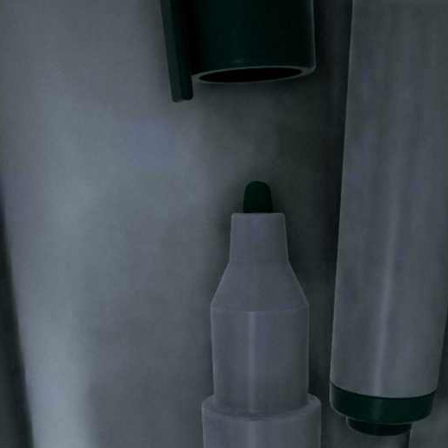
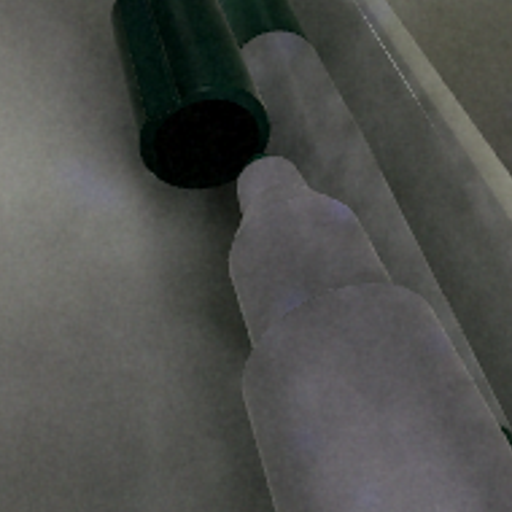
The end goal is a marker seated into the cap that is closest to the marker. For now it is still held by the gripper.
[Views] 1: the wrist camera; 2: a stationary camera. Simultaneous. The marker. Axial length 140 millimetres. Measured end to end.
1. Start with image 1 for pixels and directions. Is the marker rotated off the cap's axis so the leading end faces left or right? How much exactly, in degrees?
right, 4°

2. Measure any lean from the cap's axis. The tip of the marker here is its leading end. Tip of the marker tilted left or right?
Right

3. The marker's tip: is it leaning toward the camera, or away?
away

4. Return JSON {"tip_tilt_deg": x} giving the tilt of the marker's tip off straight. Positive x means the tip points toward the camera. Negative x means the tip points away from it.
{"tip_tilt_deg": -5}

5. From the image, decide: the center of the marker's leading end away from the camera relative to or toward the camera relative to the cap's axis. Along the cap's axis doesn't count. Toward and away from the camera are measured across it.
toward

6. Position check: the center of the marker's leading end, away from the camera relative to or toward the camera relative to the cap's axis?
toward
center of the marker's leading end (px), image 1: (257, 181)
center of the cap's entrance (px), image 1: (250, 75)
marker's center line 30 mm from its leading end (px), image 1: (261, 401)
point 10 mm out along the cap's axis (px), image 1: (257, 156)
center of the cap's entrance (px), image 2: (208, 142)
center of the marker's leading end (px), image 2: (258, 161)
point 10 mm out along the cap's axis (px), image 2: (224, 192)
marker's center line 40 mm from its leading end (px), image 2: (384, 458)
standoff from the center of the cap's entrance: 13.0 mm
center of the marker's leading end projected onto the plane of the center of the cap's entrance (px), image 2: (233, 96)
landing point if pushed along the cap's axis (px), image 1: (248, 67)
